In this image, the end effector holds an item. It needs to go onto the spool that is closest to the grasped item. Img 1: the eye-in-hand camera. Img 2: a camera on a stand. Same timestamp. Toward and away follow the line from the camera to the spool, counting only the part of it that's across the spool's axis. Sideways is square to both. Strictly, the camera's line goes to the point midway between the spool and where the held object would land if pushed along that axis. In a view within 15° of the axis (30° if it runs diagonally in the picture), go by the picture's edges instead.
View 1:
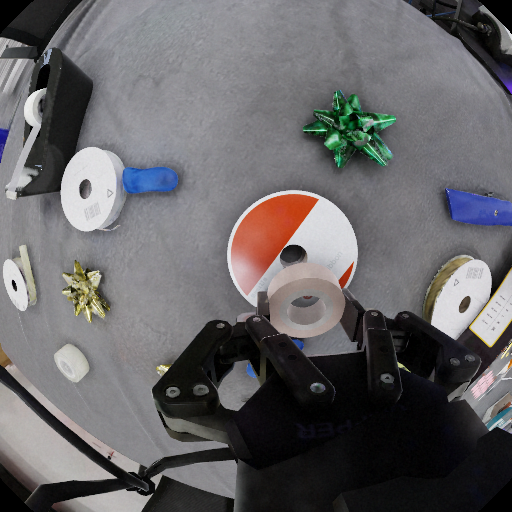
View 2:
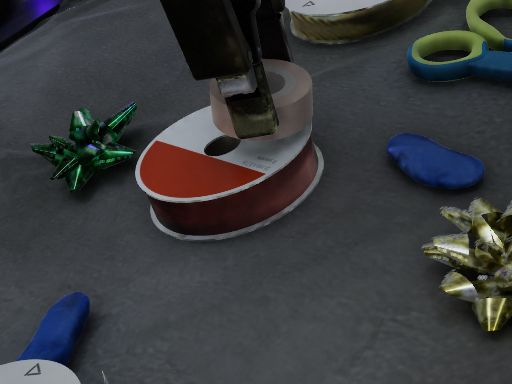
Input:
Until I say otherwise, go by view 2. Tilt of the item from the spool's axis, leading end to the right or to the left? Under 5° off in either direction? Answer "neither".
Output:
Left
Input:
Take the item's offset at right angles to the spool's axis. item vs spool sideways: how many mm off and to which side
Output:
25.5 mm, right
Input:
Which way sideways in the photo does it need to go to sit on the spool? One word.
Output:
left
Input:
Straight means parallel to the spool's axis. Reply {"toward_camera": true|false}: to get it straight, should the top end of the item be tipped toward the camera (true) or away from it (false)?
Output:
{"toward_camera": false}
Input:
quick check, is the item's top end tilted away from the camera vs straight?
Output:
no
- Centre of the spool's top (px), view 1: [293, 258]
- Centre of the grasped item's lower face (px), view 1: [303, 293]
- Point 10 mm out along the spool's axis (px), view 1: [295, 261]
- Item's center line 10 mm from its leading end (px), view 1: [305, 302]
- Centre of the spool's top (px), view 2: [222, 144]
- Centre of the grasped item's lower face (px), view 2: [262, 114]
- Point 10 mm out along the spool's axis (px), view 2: [216, 129]
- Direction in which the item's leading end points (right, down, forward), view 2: [0.06, 0.82, 0.58]
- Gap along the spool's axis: 9.4 mm
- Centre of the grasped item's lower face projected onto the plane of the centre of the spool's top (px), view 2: [267, 129]
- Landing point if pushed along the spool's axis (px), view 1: [302, 289]
